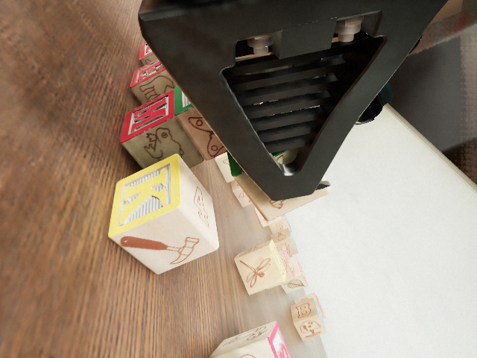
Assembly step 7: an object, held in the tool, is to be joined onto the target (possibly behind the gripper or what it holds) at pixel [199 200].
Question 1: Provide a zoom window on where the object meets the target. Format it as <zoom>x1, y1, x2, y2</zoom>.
<zoom>150, 130, 340, 320</zoom>
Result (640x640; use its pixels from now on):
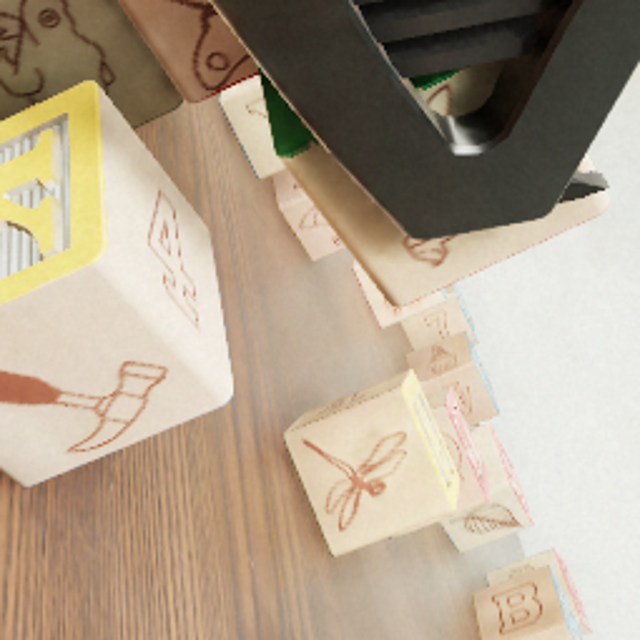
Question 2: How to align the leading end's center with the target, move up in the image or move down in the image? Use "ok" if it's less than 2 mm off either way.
ok
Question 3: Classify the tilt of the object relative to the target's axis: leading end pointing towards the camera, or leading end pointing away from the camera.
Away
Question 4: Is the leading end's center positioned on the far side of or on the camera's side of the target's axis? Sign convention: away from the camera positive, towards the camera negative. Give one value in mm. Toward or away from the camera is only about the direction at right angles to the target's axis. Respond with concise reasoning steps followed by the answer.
Leading end at [317, 161], target at [166, 236]
Gap along the axis ≈ 18.7 mm
Pushed straight on, it lands at [185, 221]
Its miss has a component of 23.7 px away from the camera
Scale that way ≈ 2.27 px/mm
Offset = 23.7 / 2.27 = 10.4 mm
Answer: +10.4
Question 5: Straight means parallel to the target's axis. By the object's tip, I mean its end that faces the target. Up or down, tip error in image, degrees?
Down 3°
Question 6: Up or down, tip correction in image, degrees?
Up 3°
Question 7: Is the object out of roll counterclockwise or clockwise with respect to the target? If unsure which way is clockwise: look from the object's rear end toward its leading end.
Clockwise
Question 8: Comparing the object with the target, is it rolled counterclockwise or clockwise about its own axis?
Clockwise
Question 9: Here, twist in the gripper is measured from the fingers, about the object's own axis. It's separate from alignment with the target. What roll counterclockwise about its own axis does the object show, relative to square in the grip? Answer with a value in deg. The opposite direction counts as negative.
-1
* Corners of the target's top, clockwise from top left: [95, 73], [209, 224], [237, 402], [105, 253]
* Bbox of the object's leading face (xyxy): [245, 13, 391, 313]
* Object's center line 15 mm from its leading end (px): [425, 107]
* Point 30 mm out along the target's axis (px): [398, 132]
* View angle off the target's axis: 73°
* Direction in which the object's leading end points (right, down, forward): [-0.87, 0.44, 0.21]
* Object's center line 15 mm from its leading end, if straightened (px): [427, 112]
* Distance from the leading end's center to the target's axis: 10.5 mm
